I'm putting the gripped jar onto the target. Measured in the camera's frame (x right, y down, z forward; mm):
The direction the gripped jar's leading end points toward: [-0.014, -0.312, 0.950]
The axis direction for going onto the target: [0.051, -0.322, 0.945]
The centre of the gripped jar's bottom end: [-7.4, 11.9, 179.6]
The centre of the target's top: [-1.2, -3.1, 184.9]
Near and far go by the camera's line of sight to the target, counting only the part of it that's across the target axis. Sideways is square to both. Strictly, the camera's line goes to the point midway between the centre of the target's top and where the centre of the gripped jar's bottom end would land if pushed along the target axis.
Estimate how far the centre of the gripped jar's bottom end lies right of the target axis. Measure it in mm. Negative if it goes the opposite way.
-3.0
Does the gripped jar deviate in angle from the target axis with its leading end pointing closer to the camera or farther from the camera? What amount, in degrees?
farther, 1°
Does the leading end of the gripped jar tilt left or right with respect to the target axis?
left
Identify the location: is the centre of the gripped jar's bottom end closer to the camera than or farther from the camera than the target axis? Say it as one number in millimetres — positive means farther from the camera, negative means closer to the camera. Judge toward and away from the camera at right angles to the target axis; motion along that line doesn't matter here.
13.4
